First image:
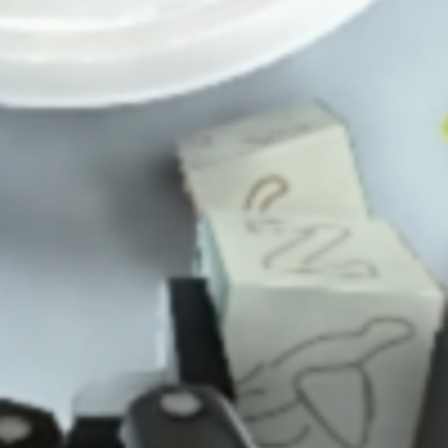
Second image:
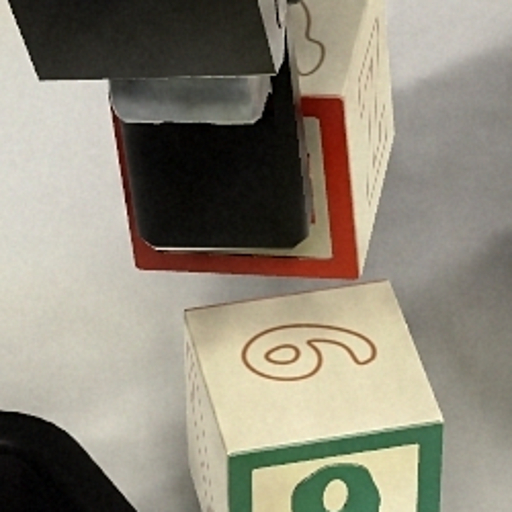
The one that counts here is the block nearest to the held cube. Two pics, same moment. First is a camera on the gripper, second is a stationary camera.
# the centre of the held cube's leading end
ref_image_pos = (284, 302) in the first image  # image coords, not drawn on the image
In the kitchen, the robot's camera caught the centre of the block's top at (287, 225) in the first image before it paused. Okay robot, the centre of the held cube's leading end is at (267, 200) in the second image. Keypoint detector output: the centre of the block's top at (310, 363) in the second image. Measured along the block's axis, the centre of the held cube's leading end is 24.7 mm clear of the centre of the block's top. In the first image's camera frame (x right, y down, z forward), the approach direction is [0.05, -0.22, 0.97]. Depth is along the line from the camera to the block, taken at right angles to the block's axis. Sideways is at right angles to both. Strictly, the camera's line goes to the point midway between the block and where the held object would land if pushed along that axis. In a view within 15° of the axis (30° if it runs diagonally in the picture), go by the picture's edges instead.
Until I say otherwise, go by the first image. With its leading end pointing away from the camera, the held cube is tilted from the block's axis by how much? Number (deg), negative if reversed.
-5
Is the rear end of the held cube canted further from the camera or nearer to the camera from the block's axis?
Further
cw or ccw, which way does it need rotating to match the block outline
ccw
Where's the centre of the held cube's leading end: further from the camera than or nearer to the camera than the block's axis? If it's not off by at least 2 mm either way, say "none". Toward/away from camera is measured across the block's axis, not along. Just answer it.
Further
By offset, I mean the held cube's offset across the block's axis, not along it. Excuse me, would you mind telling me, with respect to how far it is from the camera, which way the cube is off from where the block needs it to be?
Too far from the camera
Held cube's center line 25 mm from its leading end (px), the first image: (315, 373)
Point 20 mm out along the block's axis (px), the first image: (307, 257)
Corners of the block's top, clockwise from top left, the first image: (181, 172), (347, 120), (387, 275), (227, 325)
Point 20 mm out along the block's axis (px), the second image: (310, 250)
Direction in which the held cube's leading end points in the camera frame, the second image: [0.13, 0.72, 0.68]
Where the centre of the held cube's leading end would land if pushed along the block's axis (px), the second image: (268, 340)
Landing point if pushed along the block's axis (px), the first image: (263, 257)
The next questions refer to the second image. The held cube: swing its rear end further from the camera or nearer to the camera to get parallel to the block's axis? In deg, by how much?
Further, 1 deg
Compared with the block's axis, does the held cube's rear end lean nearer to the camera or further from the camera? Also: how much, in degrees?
Nearer, 1 deg
